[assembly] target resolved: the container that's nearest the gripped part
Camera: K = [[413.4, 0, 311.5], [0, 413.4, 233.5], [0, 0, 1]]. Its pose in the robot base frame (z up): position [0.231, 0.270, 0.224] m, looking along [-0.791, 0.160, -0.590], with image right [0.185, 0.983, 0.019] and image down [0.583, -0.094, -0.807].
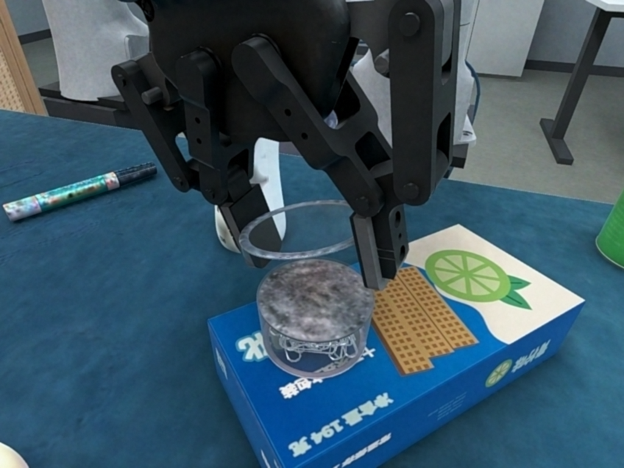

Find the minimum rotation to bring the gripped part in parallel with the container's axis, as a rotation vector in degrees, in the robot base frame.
[-7, 14, 0]
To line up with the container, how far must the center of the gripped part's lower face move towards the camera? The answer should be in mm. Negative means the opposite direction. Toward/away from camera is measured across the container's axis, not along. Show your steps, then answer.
Leading end at [309, 237], container at [315, 295]
Gap along the axis ≈ 35.5 mm
Pushed straight on, it lands at [308, 294]
Its miss has a component of 1.1 px further from the camera
Scale that way ≈ 1.43 px/mm
Offset = 1.1 / 1.43 = 0.8 mm
Final answer: 0.8
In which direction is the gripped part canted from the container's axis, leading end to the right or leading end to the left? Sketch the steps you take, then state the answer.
Leading end at [309, 237]
10 mm back along its center line: [305, 216]
If it were straight, that would be at [309, 218]
The difference has a component of 4.0 px to the left
At about 2.3 px/mm, that's 4.0 / 2.3 = 1.7 mm
Its rear end leans asin(1.7 / 10) = 10° that way, so its leading end points to the right
Final answer: Right
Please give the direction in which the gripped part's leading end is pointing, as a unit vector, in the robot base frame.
[0.23, 0.13, -0.96]
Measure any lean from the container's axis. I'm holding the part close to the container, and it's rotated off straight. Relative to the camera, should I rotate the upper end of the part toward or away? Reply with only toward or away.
toward
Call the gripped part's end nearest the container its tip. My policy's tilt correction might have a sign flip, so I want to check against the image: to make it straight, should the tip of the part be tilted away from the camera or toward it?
The tip should be tilted away from the camera.
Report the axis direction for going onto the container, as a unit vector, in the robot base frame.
[0.00, 0.00, -1.00]
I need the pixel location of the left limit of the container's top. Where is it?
[256, 294]
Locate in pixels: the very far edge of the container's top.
[316, 258]
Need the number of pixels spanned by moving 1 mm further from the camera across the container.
1.4
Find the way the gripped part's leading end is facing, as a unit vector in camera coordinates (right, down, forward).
[0.15, 0.90, 0.40]
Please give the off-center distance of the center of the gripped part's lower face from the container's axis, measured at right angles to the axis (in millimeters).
3.9 mm
